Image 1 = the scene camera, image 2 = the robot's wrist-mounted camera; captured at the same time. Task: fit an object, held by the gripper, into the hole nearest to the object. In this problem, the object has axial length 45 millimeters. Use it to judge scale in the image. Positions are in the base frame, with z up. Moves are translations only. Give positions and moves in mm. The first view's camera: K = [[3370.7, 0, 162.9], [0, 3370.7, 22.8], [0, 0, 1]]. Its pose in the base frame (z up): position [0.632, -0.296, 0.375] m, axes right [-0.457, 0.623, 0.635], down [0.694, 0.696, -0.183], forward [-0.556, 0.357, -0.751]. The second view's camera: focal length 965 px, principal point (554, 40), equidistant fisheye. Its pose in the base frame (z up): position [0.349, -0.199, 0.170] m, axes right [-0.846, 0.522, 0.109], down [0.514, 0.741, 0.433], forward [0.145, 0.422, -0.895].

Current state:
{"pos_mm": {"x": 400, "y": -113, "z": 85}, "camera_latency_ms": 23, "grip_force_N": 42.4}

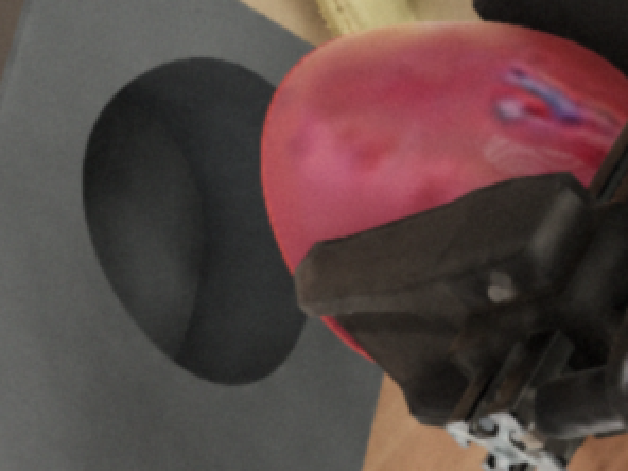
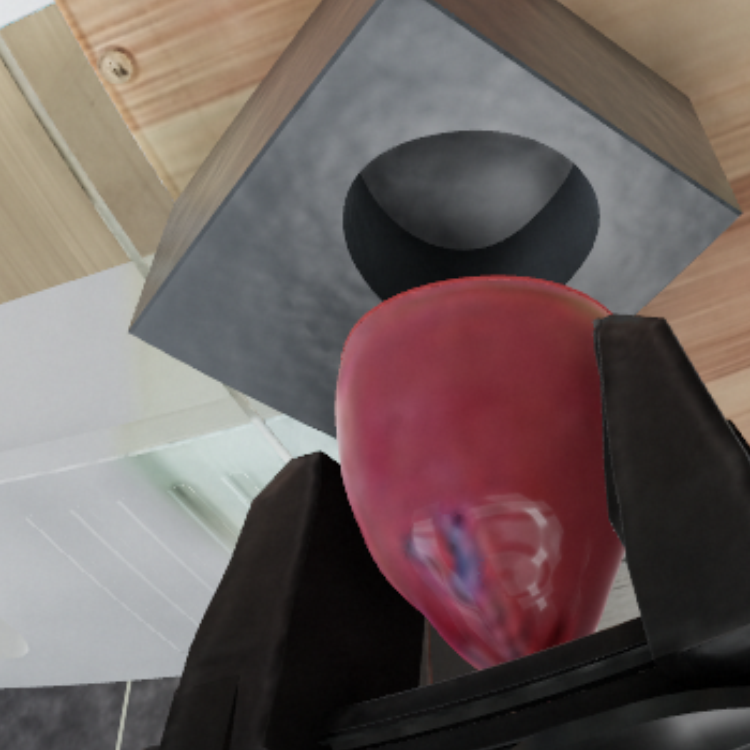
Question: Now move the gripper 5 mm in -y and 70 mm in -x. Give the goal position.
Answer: {"x": 330, "y": -118, "z": 85}
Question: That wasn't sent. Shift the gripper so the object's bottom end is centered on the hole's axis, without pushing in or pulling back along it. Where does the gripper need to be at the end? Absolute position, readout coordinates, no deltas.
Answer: {"x": 400, "y": -115, "z": 85}
